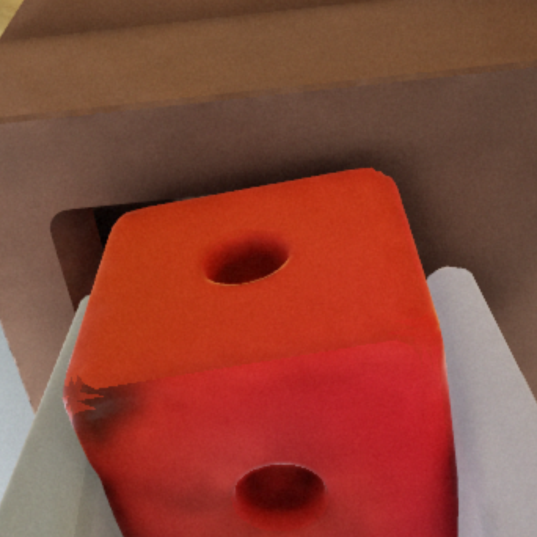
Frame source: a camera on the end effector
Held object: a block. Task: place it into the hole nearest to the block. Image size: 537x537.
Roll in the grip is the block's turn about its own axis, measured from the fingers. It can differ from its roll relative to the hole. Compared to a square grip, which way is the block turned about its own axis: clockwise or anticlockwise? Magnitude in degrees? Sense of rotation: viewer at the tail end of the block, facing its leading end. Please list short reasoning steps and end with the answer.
Across its leading end, its midline runs from [151, 317] to [402, 274]
Square in the fingers, that would run from [147, 305] to [403, 286]
So it's rolled about 7° anticlockwise
=> Anticlockwise, 7°
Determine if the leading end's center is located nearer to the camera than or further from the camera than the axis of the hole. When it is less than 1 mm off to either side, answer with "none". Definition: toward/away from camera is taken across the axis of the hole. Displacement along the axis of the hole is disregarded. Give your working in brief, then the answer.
Leading end at [275, 296], hole at [201, 309]
Gap along the axis ≈ 4.4 mm
Pushed straight in, it lands at [274, 276]
Its miss has a component of 35.0 px nearer to the camera
Scale that way ≈ 6.07 px/mm
Offset = 35.0 / 6.07 = 5.8 mm
=> Nearer
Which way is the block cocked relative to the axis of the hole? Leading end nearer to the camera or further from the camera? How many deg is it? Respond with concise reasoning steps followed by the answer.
If it were straight, the block would be seen about 35° from end-on
It's seen about 35° from end-on
Its tail end leans 35 - 35 = 0°
=> 0°
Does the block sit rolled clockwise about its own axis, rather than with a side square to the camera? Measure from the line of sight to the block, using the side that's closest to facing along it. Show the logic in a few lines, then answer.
Across its leading end, its midline runs from [151, 317] to [402, 274]
Square to the camera, that would run from [146, 299] to [403, 292]
So it's rolled about 10° anticlockwise
=> No
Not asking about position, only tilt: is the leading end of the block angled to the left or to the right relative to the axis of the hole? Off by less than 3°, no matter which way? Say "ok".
ok
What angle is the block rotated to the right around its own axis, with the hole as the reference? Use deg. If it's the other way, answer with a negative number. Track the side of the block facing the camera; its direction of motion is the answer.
-5
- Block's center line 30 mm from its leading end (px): [279, 470]
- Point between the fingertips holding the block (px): [279, 328]
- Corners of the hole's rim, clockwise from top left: [43, 211], [318, 184], [336, 391], [105, 412]
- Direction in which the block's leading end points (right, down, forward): [-0.02, -0.55, 0.84]
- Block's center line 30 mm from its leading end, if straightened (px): [280, 473]
